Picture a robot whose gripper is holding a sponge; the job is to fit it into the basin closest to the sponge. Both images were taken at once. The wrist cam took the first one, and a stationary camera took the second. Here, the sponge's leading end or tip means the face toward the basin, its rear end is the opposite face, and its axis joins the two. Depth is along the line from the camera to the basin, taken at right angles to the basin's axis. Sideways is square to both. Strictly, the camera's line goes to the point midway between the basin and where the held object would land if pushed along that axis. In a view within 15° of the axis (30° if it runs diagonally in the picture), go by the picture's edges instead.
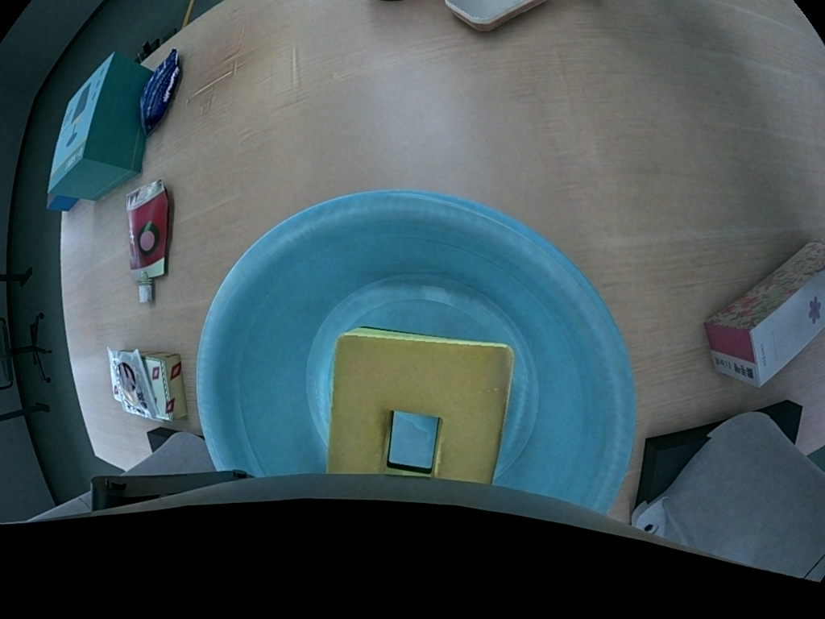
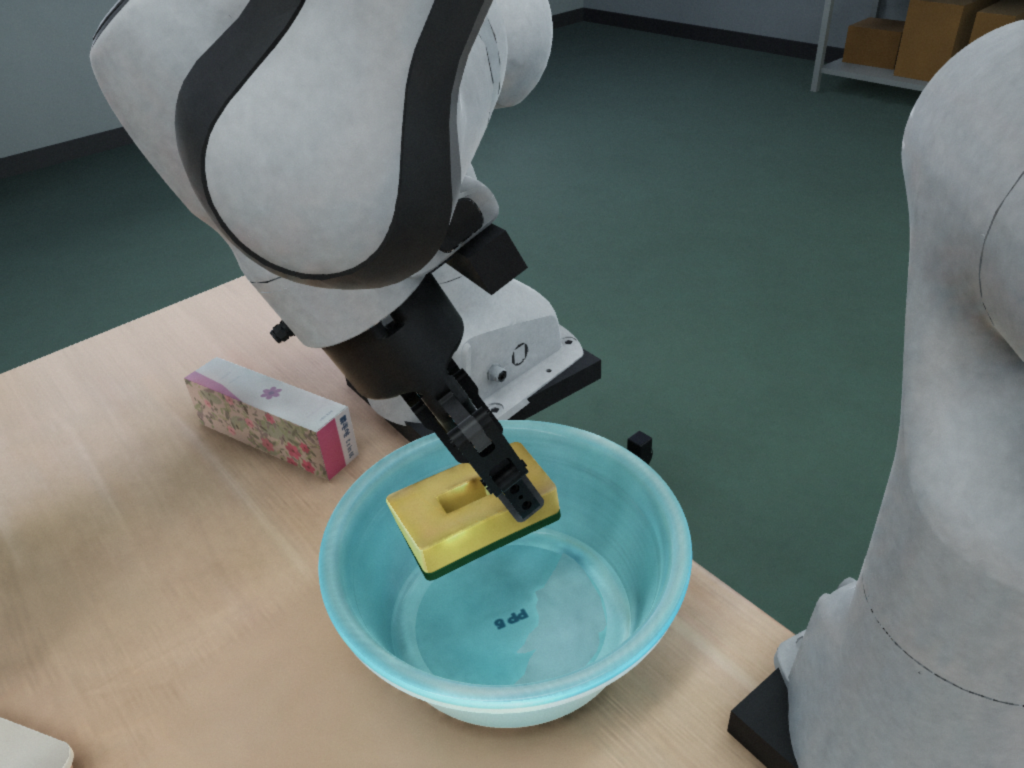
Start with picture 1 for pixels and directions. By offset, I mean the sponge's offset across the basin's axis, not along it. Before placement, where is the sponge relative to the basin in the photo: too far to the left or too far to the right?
It's too far to the right.
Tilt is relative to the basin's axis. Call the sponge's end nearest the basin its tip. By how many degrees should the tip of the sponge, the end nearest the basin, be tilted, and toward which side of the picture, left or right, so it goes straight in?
5° to the right
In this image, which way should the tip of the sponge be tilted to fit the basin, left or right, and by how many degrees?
Right, 5 degrees
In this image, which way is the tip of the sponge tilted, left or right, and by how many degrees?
Left, 5 degrees
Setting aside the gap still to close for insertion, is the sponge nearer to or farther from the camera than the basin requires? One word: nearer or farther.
nearer
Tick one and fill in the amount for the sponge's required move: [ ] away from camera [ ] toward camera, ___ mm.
Away from camera, 16 mm
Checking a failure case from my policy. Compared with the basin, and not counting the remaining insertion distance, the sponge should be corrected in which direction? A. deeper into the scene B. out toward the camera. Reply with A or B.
A
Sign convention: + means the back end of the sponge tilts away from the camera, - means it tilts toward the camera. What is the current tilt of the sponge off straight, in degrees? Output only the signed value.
-8
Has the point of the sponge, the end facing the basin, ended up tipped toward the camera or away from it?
Away from it
